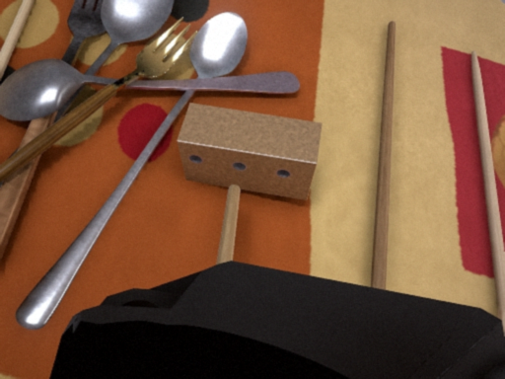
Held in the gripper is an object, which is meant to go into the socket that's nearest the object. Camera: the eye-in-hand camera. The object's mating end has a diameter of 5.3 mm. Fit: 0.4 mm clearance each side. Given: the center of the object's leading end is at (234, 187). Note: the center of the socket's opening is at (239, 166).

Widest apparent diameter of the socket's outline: 13 px
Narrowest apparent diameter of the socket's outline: 7 px
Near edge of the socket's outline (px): (240, 162)
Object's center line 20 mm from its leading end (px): (229, 221)
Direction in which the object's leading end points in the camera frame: [0.06, -0.69, 0.72]
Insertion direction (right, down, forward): [0.18, -0.85, 0.50]

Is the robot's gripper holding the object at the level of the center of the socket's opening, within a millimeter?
No
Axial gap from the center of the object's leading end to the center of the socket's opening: 14.3 mm
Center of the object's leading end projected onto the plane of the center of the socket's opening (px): (240, 161)
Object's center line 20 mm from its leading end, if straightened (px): (224, 228)
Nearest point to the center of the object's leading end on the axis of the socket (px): (232, 192)

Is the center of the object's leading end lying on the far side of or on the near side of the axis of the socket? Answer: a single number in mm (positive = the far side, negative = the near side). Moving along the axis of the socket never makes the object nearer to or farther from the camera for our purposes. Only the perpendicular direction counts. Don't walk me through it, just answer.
-4.7

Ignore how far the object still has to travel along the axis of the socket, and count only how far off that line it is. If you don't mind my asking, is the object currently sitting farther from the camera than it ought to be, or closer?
closer

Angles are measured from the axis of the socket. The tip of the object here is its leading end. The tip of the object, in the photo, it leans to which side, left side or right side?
left

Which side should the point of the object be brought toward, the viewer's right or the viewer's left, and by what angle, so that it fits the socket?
The viewer's right, 4°

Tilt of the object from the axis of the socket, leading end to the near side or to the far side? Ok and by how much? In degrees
17 degrees to the far side

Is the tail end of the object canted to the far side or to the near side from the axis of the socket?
Near side
